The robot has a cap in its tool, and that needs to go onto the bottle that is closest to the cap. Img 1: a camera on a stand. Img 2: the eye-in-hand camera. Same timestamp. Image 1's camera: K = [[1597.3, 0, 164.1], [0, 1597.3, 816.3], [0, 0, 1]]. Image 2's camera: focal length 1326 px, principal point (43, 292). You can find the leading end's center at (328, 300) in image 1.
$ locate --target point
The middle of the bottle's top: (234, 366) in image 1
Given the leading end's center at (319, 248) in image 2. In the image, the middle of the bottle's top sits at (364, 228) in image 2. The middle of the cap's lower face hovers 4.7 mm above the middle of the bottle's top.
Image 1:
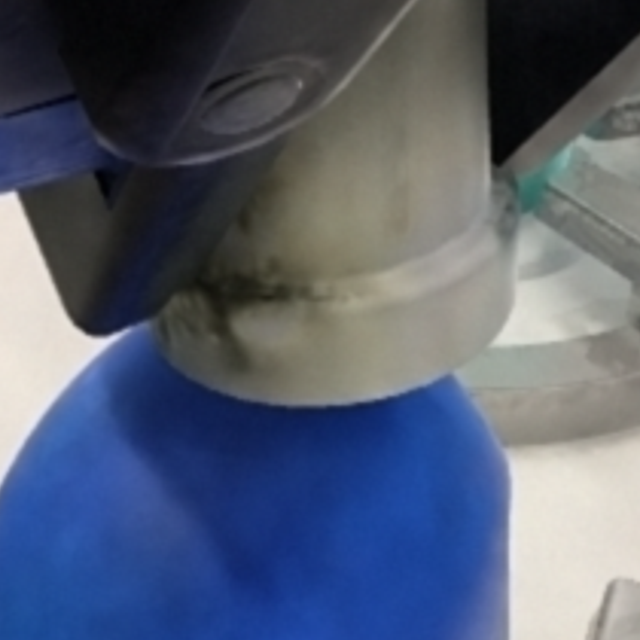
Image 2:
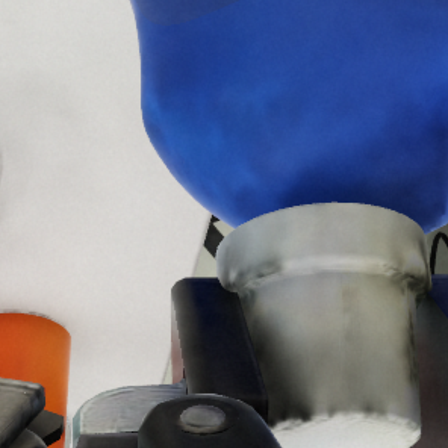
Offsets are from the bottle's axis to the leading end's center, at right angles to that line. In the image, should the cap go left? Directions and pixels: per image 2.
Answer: No
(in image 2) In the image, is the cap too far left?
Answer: Yes
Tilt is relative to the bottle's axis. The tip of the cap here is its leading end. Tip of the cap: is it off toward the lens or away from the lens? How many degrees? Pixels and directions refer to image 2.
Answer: Toward the lens, 5°
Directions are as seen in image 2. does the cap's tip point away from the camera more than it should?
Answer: no
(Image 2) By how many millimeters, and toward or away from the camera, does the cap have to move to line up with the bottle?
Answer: 3.4 mm away from the camera.
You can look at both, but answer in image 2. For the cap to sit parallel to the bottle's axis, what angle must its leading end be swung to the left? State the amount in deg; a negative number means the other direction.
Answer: -2
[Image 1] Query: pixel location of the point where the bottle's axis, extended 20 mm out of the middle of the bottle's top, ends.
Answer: (236, 93)
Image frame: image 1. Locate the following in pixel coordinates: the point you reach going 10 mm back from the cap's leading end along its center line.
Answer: (322, 162)
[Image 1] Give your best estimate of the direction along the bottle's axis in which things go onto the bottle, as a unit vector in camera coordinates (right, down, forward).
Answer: [0.03, 0.62, 0.78]
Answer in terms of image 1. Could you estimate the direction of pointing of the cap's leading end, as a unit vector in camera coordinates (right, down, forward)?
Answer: [0.12, 0.65, 0.75]
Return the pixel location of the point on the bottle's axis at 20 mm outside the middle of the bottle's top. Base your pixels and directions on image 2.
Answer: (372, 371)
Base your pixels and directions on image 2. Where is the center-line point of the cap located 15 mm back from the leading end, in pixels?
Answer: (328, 363)
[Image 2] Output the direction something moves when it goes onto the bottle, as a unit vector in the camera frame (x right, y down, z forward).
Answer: [0.07, -0.88, 0.47]
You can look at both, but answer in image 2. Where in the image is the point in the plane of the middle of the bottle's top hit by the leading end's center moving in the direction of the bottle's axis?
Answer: (318, 216)
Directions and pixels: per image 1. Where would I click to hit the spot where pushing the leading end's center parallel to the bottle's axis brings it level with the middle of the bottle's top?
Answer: (325, 358)
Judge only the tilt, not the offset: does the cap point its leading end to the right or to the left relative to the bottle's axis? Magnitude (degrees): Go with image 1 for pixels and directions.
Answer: Right, 5 degrees
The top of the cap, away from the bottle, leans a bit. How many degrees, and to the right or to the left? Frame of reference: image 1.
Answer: 5° to the left
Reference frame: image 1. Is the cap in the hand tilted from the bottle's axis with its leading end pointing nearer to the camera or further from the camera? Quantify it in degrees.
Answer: Nearer, 2 degrees
